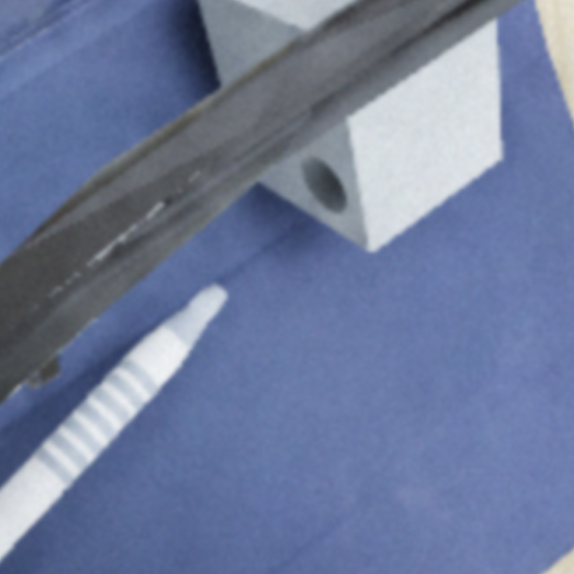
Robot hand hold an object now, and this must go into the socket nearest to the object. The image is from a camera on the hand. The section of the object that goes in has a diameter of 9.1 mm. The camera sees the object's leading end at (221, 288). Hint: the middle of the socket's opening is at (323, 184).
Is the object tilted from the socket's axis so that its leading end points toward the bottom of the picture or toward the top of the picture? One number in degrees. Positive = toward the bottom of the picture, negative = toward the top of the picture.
-11

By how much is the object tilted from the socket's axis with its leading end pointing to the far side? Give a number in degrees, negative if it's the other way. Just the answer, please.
+2
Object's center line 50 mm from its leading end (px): (51, 470)
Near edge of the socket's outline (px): (336, 175)
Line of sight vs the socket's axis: 65°
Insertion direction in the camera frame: [0.80, -0.57, 0.15]
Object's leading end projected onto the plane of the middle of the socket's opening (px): (333, 208)
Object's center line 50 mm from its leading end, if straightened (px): (19, 433)
